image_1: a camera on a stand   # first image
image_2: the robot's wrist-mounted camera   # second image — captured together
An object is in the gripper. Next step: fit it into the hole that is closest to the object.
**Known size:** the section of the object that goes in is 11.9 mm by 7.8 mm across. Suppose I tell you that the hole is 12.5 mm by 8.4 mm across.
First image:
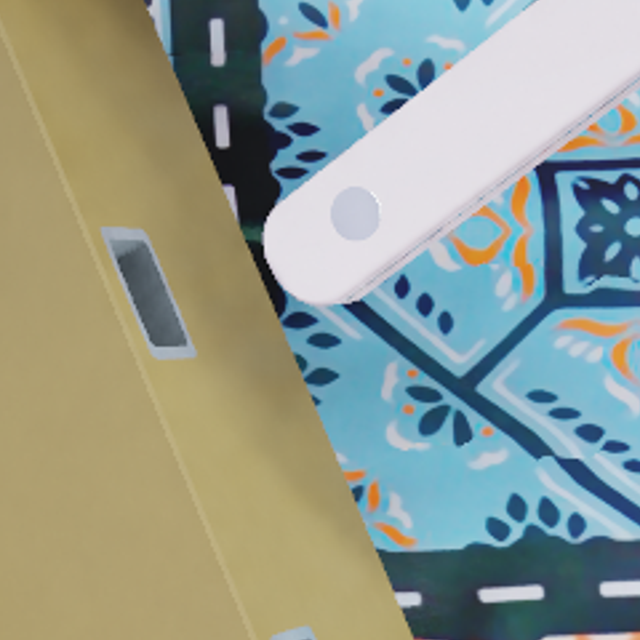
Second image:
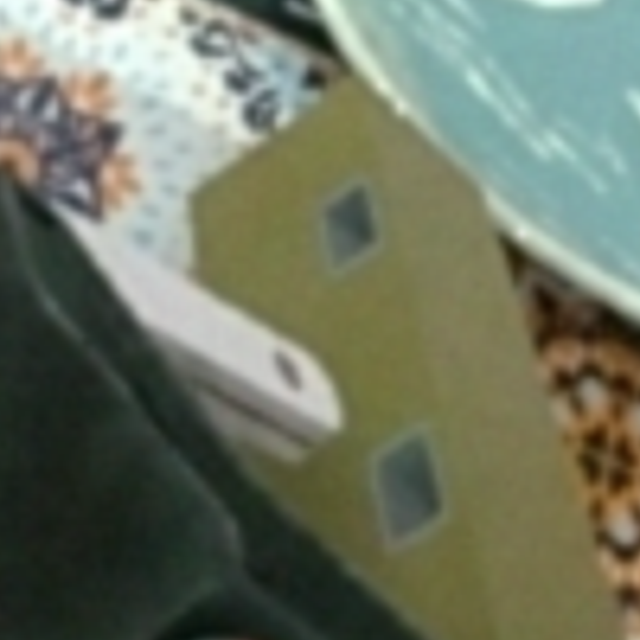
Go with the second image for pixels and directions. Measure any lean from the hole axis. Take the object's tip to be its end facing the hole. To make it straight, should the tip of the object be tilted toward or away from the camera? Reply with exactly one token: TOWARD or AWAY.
TOWARD
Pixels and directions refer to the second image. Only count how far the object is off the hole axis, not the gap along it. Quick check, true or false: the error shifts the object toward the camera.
False
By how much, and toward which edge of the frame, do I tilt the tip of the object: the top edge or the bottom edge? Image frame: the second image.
5° toward the bottom edge
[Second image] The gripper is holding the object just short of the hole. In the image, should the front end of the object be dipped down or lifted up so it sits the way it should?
down
